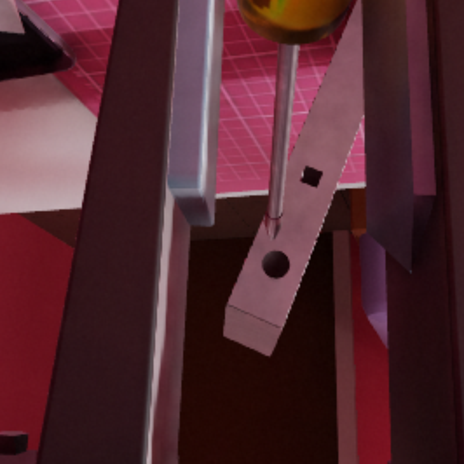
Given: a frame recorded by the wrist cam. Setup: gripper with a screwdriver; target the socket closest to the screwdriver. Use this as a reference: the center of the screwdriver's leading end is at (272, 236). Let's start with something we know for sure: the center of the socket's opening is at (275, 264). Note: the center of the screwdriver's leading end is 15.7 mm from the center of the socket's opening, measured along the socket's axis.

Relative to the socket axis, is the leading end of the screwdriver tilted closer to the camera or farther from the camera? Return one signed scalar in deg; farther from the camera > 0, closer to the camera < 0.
-1.1
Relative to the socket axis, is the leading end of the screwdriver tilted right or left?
right
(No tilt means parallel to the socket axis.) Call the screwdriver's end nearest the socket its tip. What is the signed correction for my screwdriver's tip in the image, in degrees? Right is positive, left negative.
-3.4°
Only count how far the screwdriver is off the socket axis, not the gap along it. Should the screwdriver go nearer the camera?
Yes
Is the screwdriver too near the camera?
No
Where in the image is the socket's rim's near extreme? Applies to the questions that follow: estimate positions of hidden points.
(272, 277)
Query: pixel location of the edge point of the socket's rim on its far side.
(279, 251)
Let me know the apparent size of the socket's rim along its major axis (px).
28
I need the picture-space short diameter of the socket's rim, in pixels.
27
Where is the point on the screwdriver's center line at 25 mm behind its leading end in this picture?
(275, 197)
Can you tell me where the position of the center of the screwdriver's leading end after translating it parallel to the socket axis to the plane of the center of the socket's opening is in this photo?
(267, 254)
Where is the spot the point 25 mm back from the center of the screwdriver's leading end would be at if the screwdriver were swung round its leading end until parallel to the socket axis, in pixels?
(281, 201)
